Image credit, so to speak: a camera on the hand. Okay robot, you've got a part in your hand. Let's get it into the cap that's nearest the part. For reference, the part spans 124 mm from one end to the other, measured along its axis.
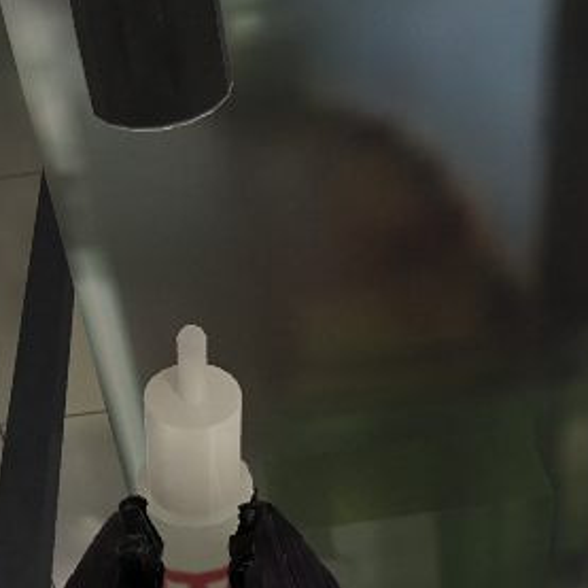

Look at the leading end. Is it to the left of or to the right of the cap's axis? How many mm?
left, 1.0 mm
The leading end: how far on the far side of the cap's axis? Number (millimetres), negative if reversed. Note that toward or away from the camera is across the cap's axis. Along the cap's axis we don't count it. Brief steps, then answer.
Leading end at (191, 327), cap at (161, 97)
Gap along the axis ≈ 13.8 mm
Pushed straight in, it lands at (160, 165)
Its miss has a component of 65.9 px nearer to the camera
Scale that way ≈ 6.96 px/mm
Offset = 65.9 / 6.96 = 9.5 mm
=> -9.5
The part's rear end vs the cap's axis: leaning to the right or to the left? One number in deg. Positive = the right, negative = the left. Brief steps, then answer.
Leading end at (191, 327)
20 mm back along its center line: (194, 514)
If it were straight, that would be at (227, 512)
The difference has a component of 32.1 px to the left
At about 11.98 px/mm, that's 32.1 / 11.98 = 2.7 mm
Its rear end leans asin(2.7 / 20) = 8° that way, so its leading end points to the right
=> -8
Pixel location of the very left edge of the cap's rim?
(101, 109)
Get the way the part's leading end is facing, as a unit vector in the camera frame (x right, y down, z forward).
[-0.01, -0.80, -0.60]
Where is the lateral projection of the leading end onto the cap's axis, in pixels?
(190, 252)
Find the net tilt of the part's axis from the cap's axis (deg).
8 degrees
